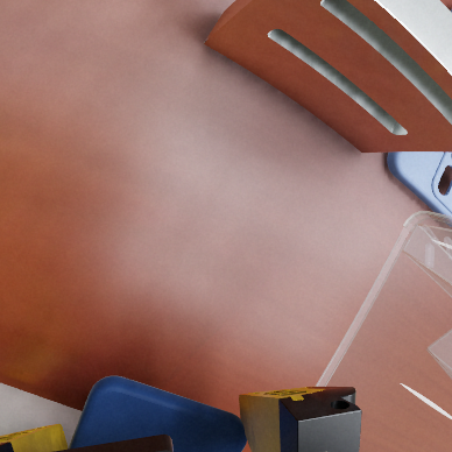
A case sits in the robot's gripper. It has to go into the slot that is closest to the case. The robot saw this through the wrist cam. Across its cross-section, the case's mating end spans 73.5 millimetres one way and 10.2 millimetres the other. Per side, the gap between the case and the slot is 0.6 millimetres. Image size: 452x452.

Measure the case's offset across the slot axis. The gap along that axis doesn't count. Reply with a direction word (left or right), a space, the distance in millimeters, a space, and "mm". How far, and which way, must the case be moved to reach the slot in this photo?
left 2.1 mm
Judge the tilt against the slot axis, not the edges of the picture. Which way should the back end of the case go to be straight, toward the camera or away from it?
Toward the camera, by 10°.
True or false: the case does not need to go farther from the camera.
False
